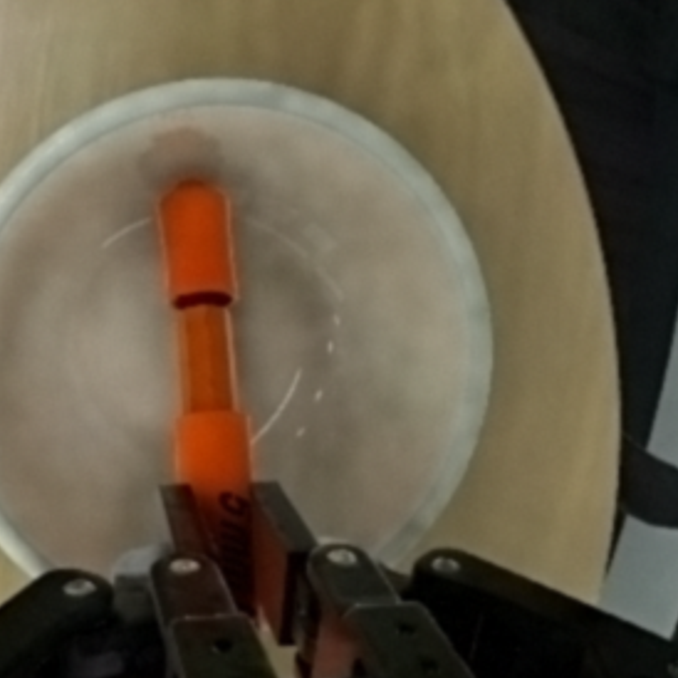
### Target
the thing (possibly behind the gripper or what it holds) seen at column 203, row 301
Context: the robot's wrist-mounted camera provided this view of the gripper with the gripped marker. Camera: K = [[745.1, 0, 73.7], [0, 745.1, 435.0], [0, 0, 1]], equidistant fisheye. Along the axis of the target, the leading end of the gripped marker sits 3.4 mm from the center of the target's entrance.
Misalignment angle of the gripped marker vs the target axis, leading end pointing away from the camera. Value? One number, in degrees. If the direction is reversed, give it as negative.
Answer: +5
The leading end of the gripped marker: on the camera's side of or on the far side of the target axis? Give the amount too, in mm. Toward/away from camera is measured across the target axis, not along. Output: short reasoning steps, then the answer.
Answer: Leading end at [203, 315], target at [203, 301]
Gap along the axis ≈ 3.4 mm
Pushed straight in, it lands at [202, 302]
Its miss has a component of 0.7 px away from the camera
Scale that way ≈ 1.29 px/mm
Offset = 0.7 / 1.29 = 0.5 mm
So: far side, 0.5 mm
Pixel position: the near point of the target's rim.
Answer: [202, 291]
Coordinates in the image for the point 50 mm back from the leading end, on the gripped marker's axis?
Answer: [217, 516]
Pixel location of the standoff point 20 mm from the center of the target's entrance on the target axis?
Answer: [210, 379]
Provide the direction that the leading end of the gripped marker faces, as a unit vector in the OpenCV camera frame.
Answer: [-0.02, -0.97, 0.24]
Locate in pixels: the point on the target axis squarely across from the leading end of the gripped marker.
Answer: [204, 314]
